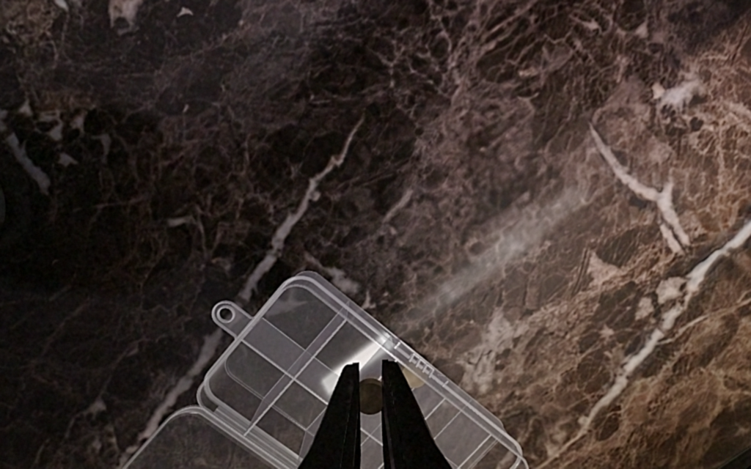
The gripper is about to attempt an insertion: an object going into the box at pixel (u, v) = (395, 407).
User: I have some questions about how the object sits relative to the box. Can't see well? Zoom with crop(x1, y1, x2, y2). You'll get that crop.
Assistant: crop(270, 209, 530, 469)
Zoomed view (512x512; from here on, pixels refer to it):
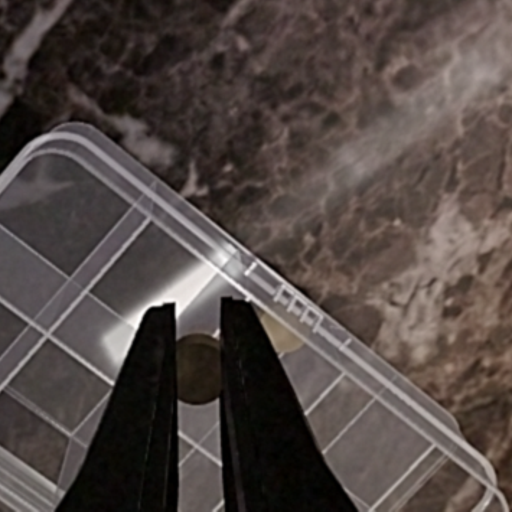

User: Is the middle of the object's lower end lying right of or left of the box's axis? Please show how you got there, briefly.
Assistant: Leading end at (197, 358), box at (246, 390)
Gap along the axis ≈ 4.1 mm
Pushed straight in, it lands at (197, 343)
Its miss has a component of 45.4 px left
Scale that way ≈ 5.11 px/mm
Offset = 45.4 / 5.11 = 8.9 mm
=> Left

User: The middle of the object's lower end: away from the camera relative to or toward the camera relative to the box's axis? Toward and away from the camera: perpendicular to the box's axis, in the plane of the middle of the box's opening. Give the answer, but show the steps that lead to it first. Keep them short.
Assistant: Leading end at (197, 358), box at (246, 390)
Gap along the axis ≈ 4.1 mm
Pushed straight in, it lands at (197, 343)
Its miss has a component of 51.8 px toward the camera
Scale that way ≈ 4.69 px/mm
Offset = 51.8 / 4.69 = 11.0 mm
=> Toward

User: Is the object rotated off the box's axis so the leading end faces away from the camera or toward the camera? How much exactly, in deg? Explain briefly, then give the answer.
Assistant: If it were straight, the object would be seen about 37° from end-on
It's seen about 37° from end-on
Its tail end leans 37 - 37 = 0°
=> 0°
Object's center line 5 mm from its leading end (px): (197, 377)
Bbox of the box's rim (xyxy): [150, 298, 342, 478]
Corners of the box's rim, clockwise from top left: (250, 298), (342, 371), (242, 478), (150, 409)
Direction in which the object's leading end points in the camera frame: [-0.03, -0.11, 0.99]
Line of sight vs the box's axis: 40°
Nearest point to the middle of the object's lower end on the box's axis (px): (248, 406)
